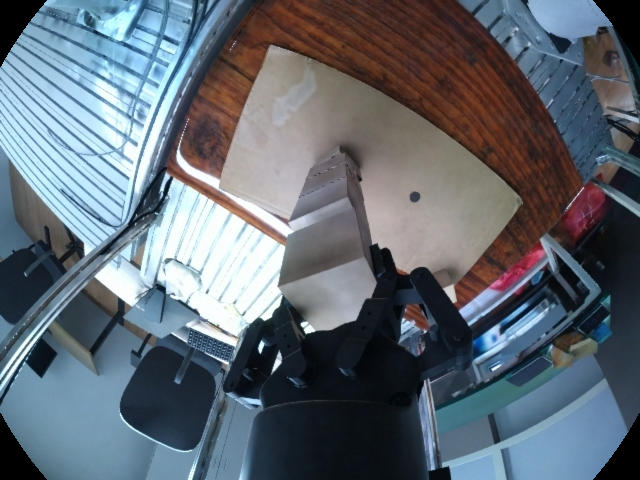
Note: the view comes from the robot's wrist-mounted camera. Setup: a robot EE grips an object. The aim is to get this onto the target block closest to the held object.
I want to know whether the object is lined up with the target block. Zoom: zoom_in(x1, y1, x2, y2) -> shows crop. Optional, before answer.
zoom_in(260, 130, 440, 310)
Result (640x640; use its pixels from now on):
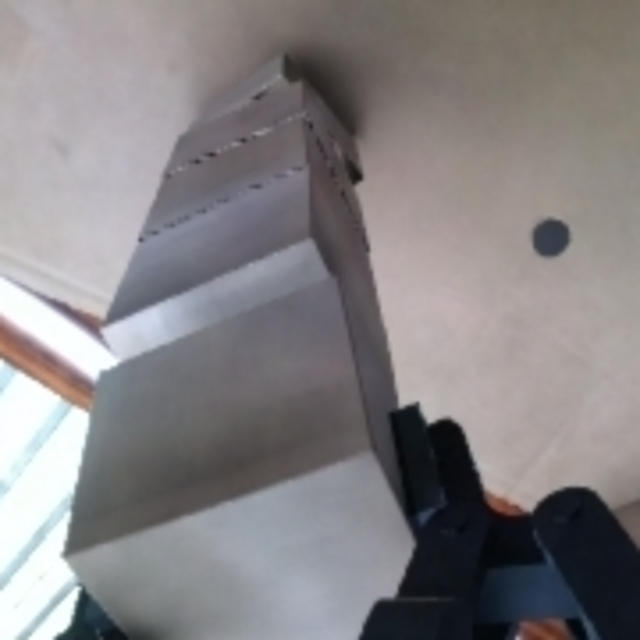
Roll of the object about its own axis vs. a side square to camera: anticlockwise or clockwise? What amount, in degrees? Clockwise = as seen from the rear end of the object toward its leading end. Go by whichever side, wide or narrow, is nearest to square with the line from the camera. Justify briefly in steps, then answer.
Across its leading end, its midline runs from (158, 462) to (385, 377)
Square to the camera, that would run from (145, 429) to (392, 413)
So it's rolled about 21° anticlockwise
Answer: anticlockwise, 21°
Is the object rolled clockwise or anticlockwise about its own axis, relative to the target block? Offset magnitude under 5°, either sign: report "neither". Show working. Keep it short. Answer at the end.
Across its leading end, its midline runs from (158, 462) to (385, 377)
Matched to the target block, that would run from (159, 464) to (384, 375)
So it's rolled about 1° clockwise
Answer: neither
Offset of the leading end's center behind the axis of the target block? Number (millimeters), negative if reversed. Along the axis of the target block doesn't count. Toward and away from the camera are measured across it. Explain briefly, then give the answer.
Leading end at (268, 421), target block at (255, 382)
Gap along the axis ≈ 18.0 mm
Pushed straight on, it lands at (270, 382)
Its miss has a component of 0.9 px toward the viewer
Scale that way ≈ 3.38 px/mm
Offset = 0.9 / 3.38 = 0.3 mm
Answer: -0.3
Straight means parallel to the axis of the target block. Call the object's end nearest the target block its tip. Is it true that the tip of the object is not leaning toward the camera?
No
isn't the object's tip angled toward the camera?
yes
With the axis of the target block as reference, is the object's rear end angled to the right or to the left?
right
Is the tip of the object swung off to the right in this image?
No.
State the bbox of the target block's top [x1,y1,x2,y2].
[96, 235, 406, 505]
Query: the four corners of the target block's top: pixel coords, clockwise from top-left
(96, 329), (313, 235), (406, 434), (207, 505)
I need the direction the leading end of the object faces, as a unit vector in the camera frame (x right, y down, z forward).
[0.01, -0.58, 0.81]
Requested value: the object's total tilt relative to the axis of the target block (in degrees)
6°
